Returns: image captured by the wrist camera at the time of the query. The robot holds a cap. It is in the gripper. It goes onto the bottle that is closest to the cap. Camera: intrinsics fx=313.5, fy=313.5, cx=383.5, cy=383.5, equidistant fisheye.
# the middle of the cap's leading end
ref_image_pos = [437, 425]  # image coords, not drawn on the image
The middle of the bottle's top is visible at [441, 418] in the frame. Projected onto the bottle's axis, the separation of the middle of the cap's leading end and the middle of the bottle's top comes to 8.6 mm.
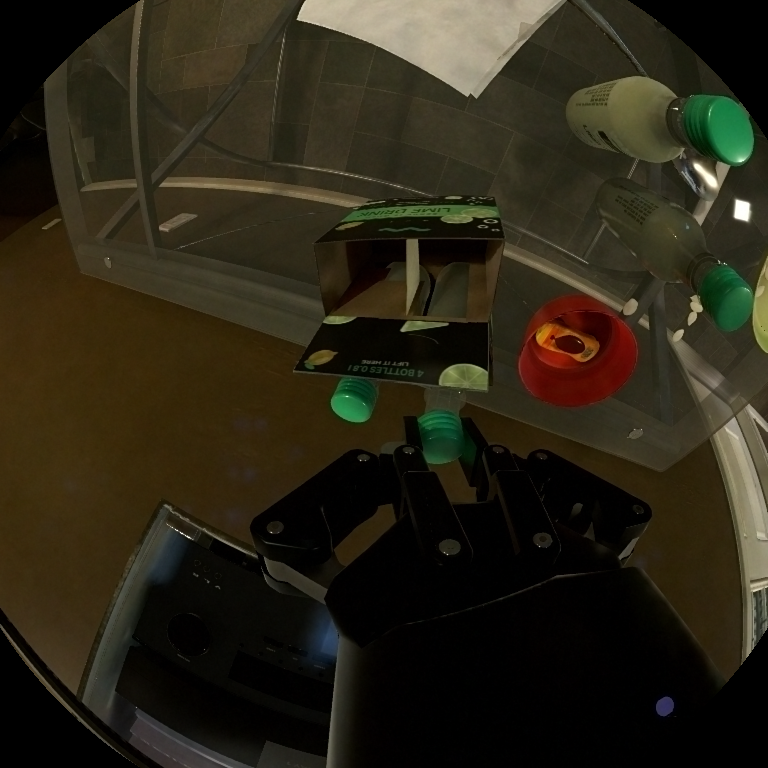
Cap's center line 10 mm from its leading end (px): [439, 440]
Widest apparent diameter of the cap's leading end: 48 px
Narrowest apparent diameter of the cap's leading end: 30 px
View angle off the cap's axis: 52 deg
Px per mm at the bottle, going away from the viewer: 1.1
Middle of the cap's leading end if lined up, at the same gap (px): [438, 430]
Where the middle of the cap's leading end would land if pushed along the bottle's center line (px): [440, 413]
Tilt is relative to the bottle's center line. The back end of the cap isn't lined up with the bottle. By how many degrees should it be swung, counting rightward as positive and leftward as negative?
-14°
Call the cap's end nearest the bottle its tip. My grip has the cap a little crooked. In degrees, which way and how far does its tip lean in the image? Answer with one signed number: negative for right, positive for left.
14°
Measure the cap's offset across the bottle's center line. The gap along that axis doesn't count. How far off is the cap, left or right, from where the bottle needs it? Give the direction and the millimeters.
1 mm left
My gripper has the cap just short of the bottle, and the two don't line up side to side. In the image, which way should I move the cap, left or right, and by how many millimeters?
Right, 1 mm
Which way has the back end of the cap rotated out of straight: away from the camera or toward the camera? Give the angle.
Toward the camera, 4°
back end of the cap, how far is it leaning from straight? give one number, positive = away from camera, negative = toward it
-4°
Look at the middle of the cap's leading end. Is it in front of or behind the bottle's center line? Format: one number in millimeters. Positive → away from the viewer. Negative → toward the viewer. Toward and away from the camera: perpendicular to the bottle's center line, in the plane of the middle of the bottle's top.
-4
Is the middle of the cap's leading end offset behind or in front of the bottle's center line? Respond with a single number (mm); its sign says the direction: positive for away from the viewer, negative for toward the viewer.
-4
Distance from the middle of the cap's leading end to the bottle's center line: 5 mm
